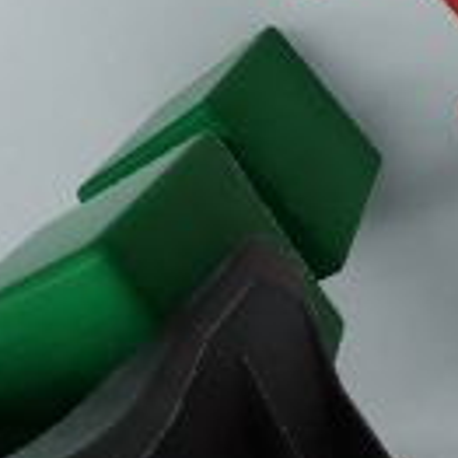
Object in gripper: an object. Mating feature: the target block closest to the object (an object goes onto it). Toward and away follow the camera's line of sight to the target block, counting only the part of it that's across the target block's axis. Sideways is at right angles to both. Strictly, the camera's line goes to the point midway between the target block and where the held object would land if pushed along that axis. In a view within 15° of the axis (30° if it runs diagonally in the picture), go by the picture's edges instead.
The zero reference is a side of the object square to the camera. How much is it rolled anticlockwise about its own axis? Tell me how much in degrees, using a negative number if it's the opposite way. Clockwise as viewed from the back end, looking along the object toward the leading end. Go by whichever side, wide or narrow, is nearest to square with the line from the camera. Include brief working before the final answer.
Across its leading end, its midline runs from (119, 180) to (252, 363)
Square to the camera, that would run from (91, 208) to (285, 340)
So it's rolled about 24° clockwise
Answer: -24
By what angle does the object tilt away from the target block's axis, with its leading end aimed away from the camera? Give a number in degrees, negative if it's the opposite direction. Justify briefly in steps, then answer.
If it were straight, the object would be seen about 48° from end-on
It's seen about 37° from end-on
Its back end leans 48 - 37 = 11° nearer to the camera, so its leading end points further from the camera
Answer: 11
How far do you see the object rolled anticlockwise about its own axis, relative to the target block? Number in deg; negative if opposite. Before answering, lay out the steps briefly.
Across its leading end, its midline runs from (119, 180) to (252, 363)
Matched to the target block, that would run from (114, 184) to (258, 360)
So it's rolled about 4° clockwise
Answer: -4
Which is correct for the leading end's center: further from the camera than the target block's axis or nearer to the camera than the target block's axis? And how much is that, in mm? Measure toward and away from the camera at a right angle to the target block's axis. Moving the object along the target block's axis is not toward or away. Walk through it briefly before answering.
Leading end at (187, 276), target block at (198, 235)
Gap along the axis ≈ 17.5 mm
Pushed straight on, it lands at (219, 228)
Its miss has a component of 17.2 px nearer to the camera
Scale that way ≈ 3.1 px/mm
Offset = 17.2 / 3.1 = 5.5 mm
Answer: 5.5 mm nearer
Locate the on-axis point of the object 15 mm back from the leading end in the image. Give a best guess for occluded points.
(160, 313)
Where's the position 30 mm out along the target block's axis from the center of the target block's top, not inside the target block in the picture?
(138, 320)
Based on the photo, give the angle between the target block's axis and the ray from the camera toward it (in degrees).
45
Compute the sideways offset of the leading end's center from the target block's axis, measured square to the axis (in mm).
6.3
